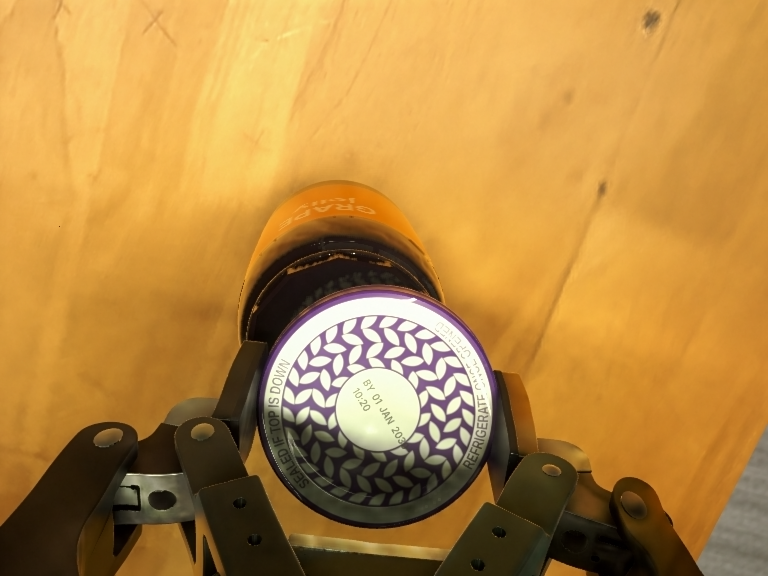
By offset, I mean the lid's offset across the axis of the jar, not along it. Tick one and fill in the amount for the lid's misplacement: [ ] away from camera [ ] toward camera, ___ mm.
Away from camera, 9.2 mm

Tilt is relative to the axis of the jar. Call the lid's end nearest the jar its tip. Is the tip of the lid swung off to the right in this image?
Yes.

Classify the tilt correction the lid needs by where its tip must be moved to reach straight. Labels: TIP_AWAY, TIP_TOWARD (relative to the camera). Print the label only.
TIP_TOWARD

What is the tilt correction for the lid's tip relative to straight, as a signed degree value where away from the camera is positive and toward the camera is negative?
-13.0°

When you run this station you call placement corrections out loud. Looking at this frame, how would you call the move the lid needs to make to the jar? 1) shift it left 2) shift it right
1
